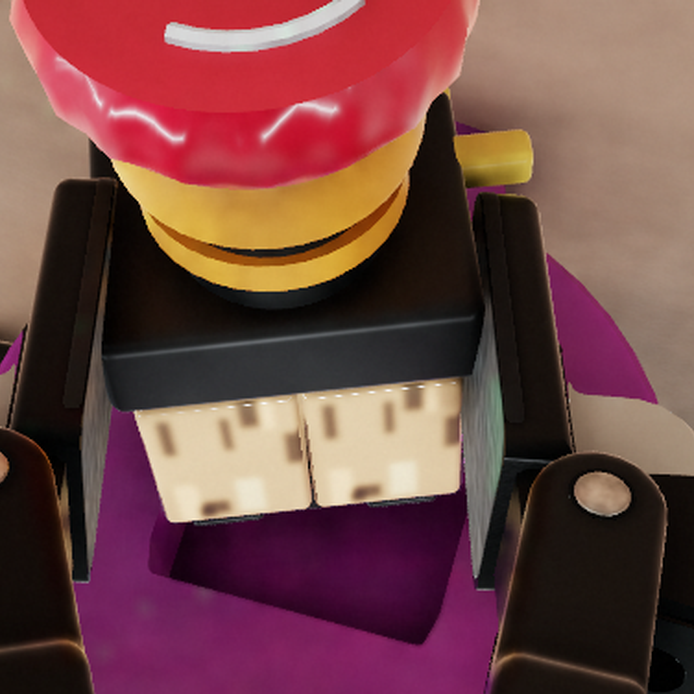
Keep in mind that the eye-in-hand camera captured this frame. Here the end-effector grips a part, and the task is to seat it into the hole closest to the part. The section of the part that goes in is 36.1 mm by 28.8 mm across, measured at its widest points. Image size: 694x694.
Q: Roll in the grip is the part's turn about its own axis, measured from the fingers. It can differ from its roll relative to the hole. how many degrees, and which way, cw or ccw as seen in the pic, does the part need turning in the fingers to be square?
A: 5.9° cw
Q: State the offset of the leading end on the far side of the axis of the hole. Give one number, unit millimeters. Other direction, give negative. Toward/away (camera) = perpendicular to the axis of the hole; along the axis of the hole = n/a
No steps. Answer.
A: +6.9
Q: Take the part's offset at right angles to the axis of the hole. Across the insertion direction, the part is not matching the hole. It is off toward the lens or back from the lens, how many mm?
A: Back from the lens, 6.9 mm.
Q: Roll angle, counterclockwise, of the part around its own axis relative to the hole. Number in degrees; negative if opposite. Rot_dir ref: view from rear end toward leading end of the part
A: +21.8
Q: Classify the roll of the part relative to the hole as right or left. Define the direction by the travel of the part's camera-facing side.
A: right
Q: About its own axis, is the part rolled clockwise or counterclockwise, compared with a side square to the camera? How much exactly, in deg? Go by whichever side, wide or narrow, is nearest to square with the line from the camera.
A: 1.9° clockwise
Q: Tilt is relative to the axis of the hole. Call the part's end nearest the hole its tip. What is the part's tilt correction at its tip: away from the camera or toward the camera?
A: The tip needs 10.3° away from the camera.
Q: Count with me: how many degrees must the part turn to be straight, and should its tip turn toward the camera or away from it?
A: 10.3 degrees, away from the camera.
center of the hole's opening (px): (317, 496)
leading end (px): (308, 434)
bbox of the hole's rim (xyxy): [139, 353, 490, 649]
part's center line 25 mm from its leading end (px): (293, 323)
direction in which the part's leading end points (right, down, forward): [0.02, 0.52, 0.86]
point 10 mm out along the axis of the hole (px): (314, 471)
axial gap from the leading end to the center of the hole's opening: 4.1 mm
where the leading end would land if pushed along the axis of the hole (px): (310, 445)
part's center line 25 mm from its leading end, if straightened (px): (297, 359)
